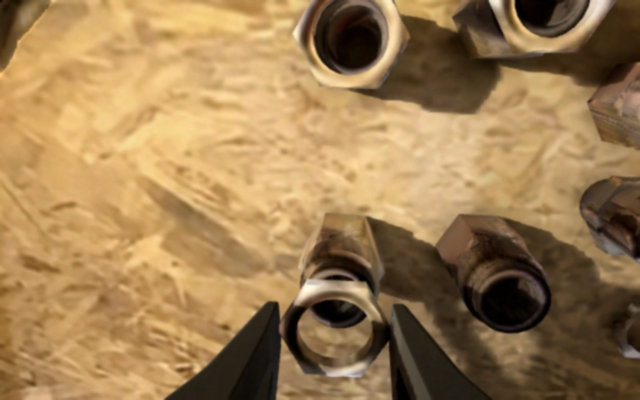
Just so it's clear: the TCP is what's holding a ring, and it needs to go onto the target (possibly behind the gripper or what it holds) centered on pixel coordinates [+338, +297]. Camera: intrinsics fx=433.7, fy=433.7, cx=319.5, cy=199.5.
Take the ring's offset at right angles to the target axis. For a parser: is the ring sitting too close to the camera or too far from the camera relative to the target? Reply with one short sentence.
It is too close to the camera.
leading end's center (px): (334, 325)
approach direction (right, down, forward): [0.08, -0.26, 0.96]
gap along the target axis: 18.7 mm
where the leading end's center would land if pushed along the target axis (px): (338, 291)
